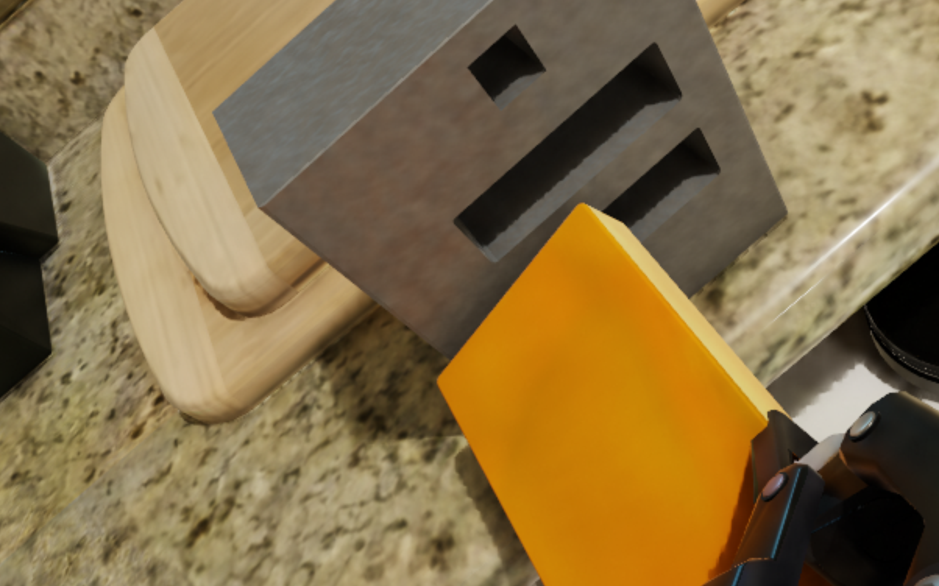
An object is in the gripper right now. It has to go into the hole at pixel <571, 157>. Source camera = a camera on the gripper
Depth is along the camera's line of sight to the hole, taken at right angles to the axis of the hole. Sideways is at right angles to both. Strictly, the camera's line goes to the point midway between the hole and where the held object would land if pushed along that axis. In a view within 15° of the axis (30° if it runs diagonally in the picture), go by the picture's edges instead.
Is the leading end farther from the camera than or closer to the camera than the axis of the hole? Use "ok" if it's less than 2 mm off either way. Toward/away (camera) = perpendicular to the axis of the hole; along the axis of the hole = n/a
farther

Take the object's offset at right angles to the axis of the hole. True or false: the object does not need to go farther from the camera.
True

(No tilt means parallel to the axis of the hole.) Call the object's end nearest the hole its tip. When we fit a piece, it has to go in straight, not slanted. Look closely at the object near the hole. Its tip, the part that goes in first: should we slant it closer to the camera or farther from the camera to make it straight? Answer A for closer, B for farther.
B

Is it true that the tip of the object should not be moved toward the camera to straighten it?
Yes

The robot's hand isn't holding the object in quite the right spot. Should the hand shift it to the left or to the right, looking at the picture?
It should shift it to the right.

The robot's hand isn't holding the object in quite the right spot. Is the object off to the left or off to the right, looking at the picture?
It's off to the left.

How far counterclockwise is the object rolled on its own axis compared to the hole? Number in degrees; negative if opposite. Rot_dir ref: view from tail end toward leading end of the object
18

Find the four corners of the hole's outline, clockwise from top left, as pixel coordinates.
(451, 221), (655, 40), (684, 97), (494, 264)

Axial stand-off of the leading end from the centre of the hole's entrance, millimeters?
7.5 mm

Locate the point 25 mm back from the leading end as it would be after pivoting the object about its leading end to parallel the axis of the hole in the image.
(570, 356)

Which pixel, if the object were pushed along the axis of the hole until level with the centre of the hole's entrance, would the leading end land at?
(514, 285)
